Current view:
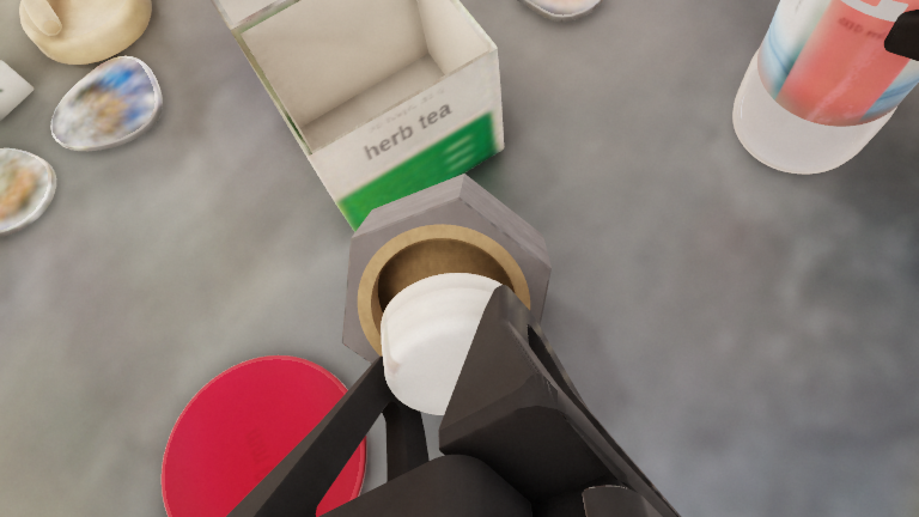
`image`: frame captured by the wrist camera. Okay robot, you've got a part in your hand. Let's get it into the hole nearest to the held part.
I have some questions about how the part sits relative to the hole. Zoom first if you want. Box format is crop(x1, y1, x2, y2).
crop(300, 100, 630, 430)
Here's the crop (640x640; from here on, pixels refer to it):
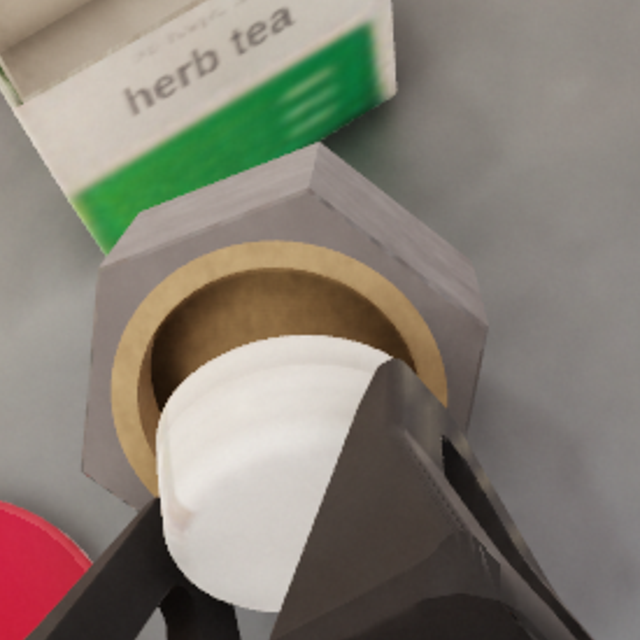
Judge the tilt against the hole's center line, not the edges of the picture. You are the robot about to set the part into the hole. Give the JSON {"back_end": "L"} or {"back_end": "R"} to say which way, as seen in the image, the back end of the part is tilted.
{"back_end": "R"}
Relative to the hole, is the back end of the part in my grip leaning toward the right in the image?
Yes
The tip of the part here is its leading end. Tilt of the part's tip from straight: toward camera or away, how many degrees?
Toward, 21°
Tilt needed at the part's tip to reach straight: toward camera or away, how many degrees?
Away, 21°
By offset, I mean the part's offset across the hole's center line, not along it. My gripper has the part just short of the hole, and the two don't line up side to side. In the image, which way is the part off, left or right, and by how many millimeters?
Right, 3.4 mm
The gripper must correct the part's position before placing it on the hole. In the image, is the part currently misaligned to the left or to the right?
To the right
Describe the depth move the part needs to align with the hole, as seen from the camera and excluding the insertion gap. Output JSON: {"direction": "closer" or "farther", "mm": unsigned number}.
{"direction": "farther", "mm": 0.7}
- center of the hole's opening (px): (278, 402)
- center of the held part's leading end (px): (295, 430)
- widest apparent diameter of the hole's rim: 284 px
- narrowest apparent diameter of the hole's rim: 258 px
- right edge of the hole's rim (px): (418, 427)
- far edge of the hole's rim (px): (256, 526)
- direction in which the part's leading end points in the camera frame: [-0.09, -0.66, 0.74]
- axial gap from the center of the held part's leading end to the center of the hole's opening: 0.0108 m
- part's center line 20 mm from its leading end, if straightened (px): (285, 491)
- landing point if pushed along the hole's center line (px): (299, 402)
